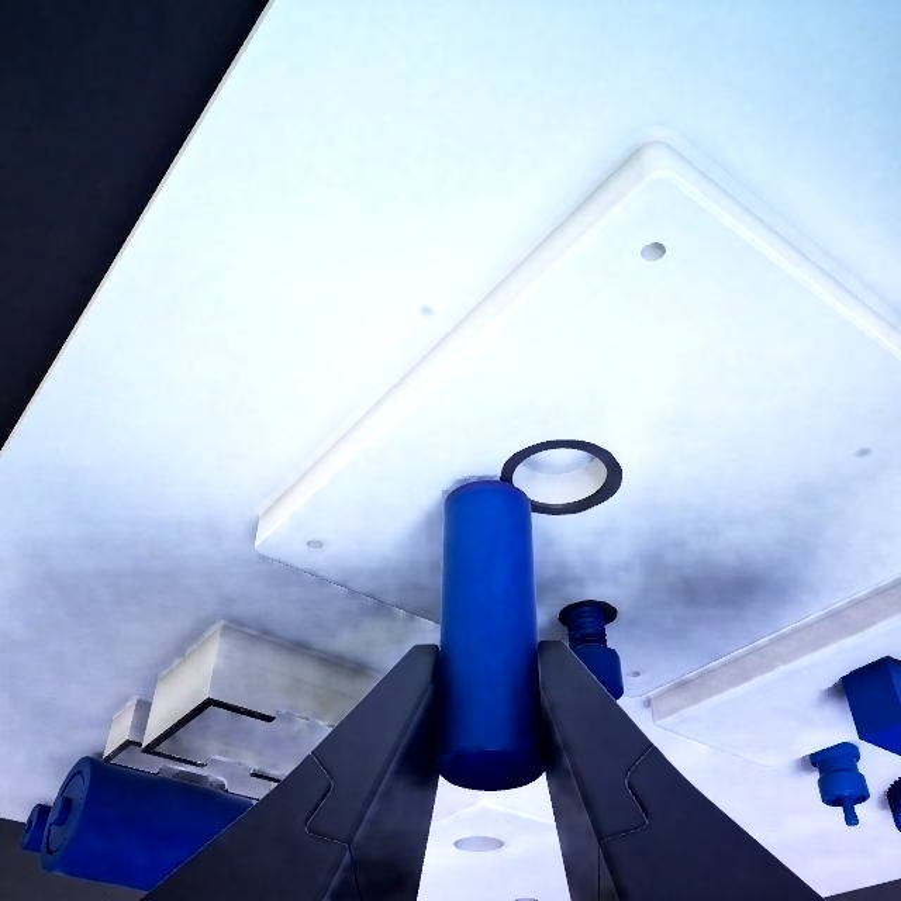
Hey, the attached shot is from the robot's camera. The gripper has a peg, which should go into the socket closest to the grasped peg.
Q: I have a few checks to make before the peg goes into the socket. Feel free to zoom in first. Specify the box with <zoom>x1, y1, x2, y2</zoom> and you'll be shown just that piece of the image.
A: <zoom>110, 280, 640, 810</zoom>
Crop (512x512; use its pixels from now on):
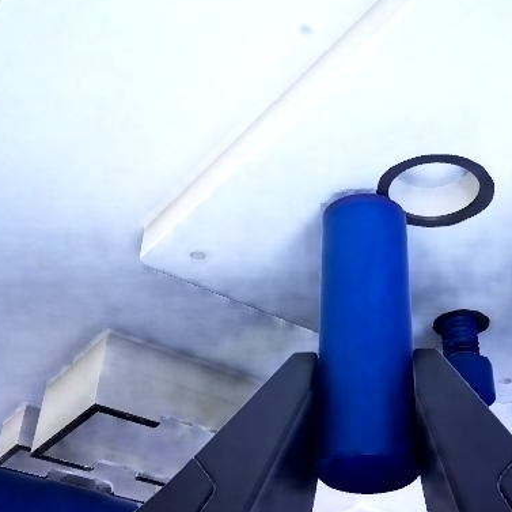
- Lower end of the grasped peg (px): (363, 218)
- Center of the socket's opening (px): (433, 192)
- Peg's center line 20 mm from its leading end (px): (366, 309)
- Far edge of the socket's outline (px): (434, 220)
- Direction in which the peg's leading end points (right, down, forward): [0.01, -0.75, 0.66]
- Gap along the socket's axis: 2.5 mm
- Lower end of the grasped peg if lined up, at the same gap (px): (434, 202)
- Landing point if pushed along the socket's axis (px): (363, 208)

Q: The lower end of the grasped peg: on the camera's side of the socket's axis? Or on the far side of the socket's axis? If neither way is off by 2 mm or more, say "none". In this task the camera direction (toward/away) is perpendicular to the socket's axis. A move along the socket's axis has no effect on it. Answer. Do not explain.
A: Far side

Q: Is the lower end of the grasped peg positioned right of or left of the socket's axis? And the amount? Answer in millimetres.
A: 13.4 mm left

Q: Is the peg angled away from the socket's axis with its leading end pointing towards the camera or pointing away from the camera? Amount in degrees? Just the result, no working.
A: 1° away
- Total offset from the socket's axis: 13.9 mm
